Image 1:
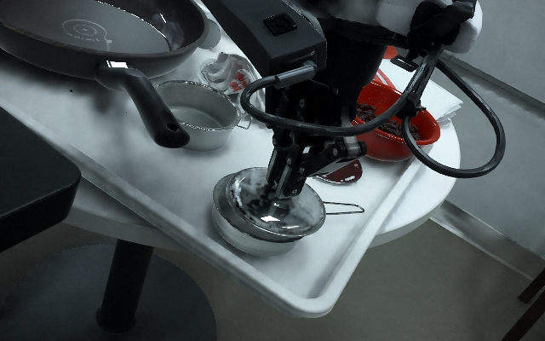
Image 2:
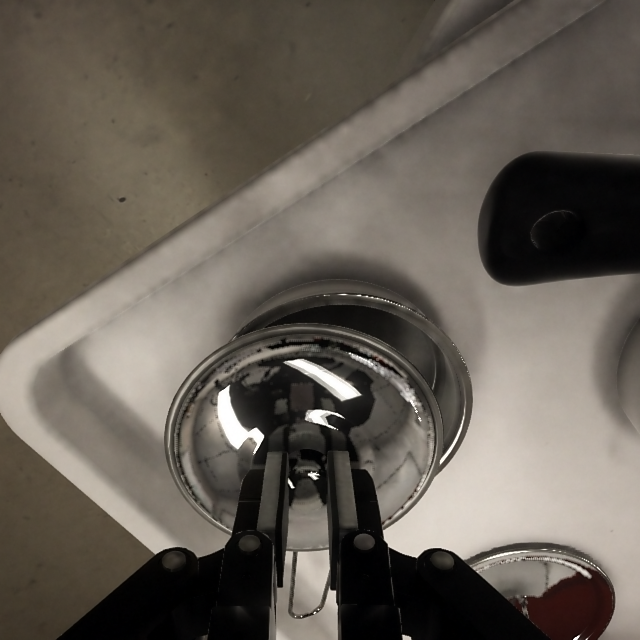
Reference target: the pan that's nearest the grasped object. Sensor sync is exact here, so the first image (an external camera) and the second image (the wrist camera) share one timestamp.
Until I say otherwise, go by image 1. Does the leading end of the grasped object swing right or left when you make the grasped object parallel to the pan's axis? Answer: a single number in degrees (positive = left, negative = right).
2

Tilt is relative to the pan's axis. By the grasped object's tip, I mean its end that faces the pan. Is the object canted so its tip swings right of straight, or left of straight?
Right

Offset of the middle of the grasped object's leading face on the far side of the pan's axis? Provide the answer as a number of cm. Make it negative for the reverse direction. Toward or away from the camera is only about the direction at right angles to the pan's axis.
-0.8

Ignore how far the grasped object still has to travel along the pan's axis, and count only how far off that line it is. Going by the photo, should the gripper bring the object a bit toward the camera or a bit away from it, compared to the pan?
A bit away from the camera, 8 mm.

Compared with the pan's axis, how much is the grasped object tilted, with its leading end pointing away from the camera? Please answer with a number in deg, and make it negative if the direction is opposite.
1

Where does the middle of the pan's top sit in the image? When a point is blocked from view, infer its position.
(263, 204)

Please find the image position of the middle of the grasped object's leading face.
(276, 201)

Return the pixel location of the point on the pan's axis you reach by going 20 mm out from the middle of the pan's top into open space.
(270, 188)

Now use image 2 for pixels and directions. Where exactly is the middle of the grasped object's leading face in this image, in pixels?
(305, 445)

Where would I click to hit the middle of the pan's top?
(338, 415)

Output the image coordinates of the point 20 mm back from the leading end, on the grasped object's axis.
(306, 485)

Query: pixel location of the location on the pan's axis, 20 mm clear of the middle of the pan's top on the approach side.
(341, 450)

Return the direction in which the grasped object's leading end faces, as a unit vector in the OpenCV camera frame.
[-0.04, -0.44, 0.90]

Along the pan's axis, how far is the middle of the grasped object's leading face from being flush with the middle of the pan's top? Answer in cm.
1.6 cm

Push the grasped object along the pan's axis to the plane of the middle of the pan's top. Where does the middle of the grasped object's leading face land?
(304, 418)

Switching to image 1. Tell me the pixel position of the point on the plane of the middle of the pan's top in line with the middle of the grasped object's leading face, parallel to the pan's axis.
(270, 213)
